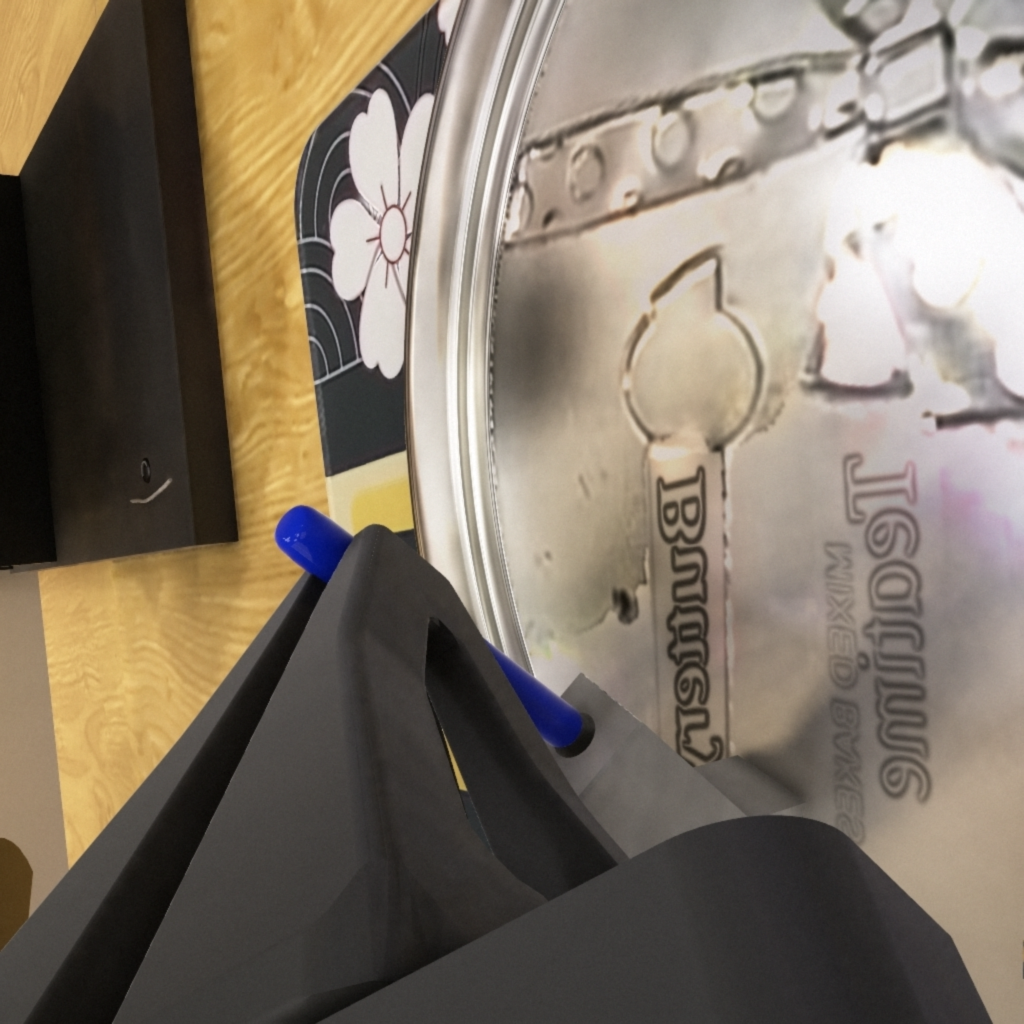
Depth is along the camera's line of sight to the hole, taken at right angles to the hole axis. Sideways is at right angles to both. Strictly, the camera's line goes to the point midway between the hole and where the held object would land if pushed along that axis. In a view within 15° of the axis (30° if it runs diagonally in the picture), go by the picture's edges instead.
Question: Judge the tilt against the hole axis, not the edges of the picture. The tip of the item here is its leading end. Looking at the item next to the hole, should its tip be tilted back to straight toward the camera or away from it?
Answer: Its tip should be tilted back toward the camera.

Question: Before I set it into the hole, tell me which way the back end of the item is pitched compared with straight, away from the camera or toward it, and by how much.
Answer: Toward the camera by 3°

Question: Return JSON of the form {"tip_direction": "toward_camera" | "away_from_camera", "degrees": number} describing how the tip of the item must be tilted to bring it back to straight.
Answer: {"tip_direction": "toward_camera", "degrees": 3}

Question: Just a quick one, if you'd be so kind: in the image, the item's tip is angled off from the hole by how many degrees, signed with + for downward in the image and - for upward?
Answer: -2°

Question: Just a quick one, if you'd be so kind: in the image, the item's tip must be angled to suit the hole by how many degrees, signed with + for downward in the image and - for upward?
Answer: +2°
